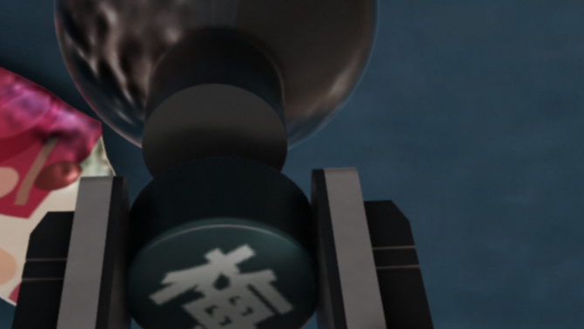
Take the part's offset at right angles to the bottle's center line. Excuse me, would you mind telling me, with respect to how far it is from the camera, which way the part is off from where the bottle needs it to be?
Too far from the camera
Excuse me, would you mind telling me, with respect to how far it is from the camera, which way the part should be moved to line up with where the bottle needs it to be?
Nearer the camera
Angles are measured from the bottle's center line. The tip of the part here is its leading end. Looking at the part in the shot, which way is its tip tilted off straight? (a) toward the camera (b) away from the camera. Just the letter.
a
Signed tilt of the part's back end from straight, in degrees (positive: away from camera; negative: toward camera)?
+6°
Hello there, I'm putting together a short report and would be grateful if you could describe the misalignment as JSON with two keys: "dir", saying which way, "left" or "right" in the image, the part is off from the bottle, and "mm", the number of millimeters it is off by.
{"dir": "right", "mm": 1.2}
